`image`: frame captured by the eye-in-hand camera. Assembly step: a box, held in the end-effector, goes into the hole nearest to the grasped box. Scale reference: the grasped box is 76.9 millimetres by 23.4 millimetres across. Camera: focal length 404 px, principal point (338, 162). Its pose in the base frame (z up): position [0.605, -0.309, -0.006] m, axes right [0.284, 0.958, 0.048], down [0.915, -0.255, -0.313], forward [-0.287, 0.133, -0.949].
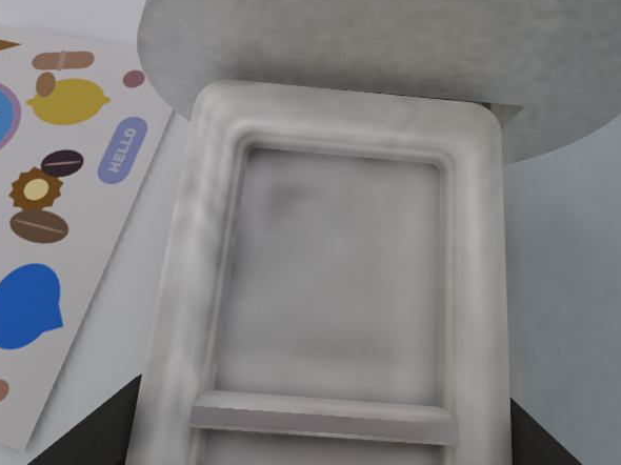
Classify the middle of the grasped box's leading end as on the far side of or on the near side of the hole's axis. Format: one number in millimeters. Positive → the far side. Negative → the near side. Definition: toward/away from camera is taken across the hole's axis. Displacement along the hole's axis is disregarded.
-11.8
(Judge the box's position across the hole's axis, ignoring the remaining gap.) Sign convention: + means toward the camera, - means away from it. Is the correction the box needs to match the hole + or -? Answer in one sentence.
The correction is -.
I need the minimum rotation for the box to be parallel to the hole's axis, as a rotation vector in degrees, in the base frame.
[-1, -2, 0]
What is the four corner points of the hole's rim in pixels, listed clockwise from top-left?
(242, 80), (526, 105), (489, 139), (256, 119)
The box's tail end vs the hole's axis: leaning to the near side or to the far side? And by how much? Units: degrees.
far side, 3 degrees
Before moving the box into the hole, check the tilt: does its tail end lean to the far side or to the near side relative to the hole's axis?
far side
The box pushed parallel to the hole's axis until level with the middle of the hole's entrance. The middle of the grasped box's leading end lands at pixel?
(349, 93)
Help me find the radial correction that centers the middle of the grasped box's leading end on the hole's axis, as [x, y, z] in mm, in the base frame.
[3.5, 9.3, -11.0]
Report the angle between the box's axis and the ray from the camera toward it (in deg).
66 degrees
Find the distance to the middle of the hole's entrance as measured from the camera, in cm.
12.6 cm
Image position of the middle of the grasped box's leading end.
(348, 106)
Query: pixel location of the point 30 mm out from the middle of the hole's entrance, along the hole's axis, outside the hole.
(374, 209)
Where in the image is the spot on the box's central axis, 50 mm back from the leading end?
(333, 295)
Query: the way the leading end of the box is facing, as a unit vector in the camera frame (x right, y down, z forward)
[0.08, -0.96, 0.27]
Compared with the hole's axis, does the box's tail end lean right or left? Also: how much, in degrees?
0 degrees
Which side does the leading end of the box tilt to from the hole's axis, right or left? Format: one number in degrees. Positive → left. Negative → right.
0
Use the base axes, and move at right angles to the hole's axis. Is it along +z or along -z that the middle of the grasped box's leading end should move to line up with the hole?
-z
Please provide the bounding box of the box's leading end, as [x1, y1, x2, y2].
[211, 75, 489, 132]
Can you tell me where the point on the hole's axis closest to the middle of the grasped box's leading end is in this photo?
(378, 125)
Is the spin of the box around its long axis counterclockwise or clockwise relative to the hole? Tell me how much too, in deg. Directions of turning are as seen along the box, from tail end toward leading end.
0 degrees
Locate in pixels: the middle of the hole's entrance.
(379, 113)
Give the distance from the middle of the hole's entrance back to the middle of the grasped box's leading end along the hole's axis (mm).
4.2 mm
